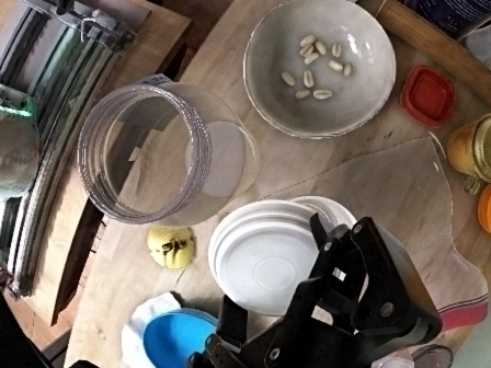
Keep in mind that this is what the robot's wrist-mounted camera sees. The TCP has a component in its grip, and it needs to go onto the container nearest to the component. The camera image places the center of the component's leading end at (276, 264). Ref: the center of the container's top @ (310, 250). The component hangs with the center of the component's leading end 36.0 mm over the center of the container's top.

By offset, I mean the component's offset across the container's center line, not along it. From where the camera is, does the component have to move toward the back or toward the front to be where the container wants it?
back

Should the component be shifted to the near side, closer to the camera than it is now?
No

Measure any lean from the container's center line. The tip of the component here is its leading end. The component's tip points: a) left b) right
b

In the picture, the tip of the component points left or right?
right

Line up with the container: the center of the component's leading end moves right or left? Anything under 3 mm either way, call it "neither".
Right

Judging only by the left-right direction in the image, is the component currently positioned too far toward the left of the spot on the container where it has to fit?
Yes

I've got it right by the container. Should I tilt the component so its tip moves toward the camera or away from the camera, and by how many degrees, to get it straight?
Tip away from the camera, 12°

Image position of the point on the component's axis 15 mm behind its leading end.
(275, 276)

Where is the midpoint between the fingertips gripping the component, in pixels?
(275, 257)

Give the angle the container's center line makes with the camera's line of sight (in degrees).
19°

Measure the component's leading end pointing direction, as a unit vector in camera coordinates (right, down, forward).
[0.04, -0.21, 0.98]

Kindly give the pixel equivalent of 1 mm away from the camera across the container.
1.1

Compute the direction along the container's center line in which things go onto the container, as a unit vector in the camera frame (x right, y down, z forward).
[0.02, 0.01, 1.00]

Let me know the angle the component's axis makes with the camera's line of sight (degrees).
33°

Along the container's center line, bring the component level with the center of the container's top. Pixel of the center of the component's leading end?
(276, 249)

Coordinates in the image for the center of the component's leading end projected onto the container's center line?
(316, 265)
